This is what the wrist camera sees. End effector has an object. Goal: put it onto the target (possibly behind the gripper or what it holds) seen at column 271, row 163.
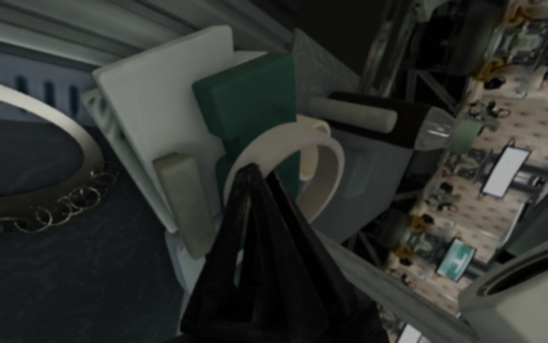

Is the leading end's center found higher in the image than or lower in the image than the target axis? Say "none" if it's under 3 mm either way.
lower

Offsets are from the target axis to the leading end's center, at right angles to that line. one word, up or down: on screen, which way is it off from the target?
down

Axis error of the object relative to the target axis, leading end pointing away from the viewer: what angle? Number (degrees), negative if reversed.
5

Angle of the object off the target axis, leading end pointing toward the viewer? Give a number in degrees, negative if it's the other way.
-5

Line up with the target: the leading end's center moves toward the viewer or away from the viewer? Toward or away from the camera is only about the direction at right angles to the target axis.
away

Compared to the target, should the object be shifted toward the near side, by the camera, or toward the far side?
Toward the far side, 20 mm.
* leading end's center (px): [279, 179]
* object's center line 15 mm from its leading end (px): [292, 191]
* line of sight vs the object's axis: 53 degrees
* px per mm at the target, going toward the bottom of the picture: 1.1
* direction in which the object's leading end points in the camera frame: [-0.57, -0.51, 0.64]
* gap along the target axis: 3.0 cm
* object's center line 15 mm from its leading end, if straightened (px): [295, 187]
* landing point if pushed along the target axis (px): [253, 166]
